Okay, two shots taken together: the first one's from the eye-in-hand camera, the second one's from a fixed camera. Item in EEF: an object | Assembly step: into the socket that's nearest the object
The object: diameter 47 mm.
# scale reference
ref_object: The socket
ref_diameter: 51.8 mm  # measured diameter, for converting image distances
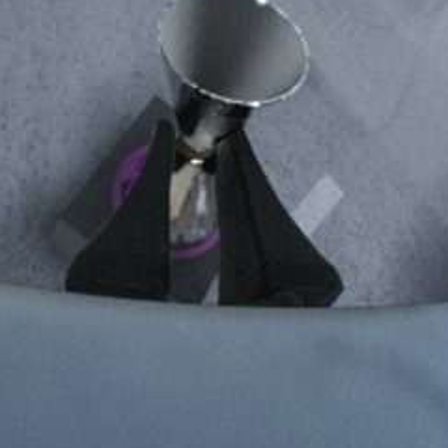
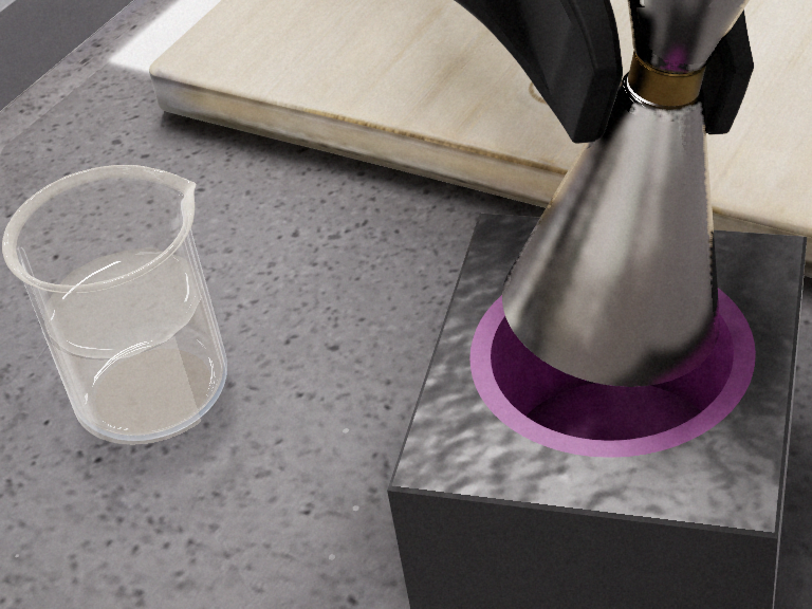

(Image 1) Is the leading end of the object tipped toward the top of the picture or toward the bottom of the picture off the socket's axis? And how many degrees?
3° down
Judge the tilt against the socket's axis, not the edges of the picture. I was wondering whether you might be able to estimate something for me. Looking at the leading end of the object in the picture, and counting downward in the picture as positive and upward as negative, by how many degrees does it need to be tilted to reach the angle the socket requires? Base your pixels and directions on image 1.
-3°
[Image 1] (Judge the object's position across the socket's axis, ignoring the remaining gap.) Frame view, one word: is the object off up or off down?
down
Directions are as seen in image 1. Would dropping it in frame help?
No
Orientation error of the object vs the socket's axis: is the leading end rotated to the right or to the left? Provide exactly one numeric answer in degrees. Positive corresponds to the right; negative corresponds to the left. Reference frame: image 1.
11
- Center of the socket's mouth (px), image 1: [173, 198]
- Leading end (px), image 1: [173, 203]
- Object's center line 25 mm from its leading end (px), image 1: [181, 181]
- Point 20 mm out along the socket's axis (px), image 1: [187, 184]
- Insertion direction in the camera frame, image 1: [-0.38, 0.44, 0.81]
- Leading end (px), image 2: [610, 307]
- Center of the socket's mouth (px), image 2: [610, 350]
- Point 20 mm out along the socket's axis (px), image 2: [608, 281]
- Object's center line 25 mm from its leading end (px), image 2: [631, 219]
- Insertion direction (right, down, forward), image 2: [0.12, 0.73, 0.68]
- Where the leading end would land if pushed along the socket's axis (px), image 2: [611, 331]
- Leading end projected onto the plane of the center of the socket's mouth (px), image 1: [168, 207]
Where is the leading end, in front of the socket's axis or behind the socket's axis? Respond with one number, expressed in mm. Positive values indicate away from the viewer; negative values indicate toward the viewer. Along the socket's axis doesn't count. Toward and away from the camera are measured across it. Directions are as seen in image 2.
5.8
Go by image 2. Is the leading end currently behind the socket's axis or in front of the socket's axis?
Behind
